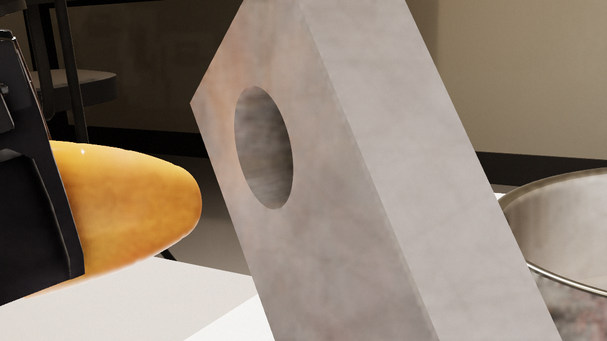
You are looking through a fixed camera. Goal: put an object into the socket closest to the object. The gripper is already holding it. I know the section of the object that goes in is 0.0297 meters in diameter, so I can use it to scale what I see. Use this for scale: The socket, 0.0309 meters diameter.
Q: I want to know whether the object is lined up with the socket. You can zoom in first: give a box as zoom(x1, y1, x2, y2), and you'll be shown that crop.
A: zoom(70, 41, 370, 341)
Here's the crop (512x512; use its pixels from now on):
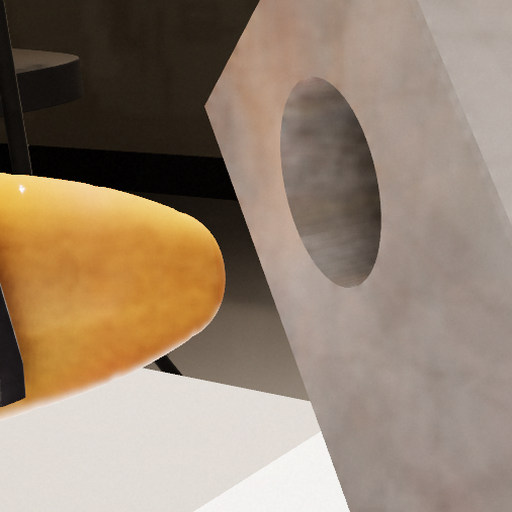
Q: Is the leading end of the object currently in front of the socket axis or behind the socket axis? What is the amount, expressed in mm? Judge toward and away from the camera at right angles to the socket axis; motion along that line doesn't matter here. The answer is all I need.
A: 9.6 mm behind
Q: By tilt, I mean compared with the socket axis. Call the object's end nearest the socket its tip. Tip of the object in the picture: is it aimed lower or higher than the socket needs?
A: lower
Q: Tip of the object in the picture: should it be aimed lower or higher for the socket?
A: higher
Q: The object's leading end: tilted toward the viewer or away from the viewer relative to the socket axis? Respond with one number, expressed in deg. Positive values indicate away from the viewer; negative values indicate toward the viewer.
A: -9
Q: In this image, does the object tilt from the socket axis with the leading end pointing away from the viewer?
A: No
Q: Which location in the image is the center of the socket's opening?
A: [327, 183]
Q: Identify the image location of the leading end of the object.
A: [223, 270]
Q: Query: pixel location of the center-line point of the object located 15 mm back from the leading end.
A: [118, 281]
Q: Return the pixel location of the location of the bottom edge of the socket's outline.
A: [351, 287]
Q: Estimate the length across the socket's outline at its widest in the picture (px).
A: 215
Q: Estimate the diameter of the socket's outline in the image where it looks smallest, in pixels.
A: 92
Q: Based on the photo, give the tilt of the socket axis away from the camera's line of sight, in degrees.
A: 65
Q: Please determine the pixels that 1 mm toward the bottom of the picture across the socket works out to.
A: 6.9
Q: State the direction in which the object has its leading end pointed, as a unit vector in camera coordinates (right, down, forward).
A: [0.94, -0.09, 0.33]
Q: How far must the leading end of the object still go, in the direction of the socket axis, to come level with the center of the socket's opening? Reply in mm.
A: 14.9 mm
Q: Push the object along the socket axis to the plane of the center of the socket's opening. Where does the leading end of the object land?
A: [314, 248]
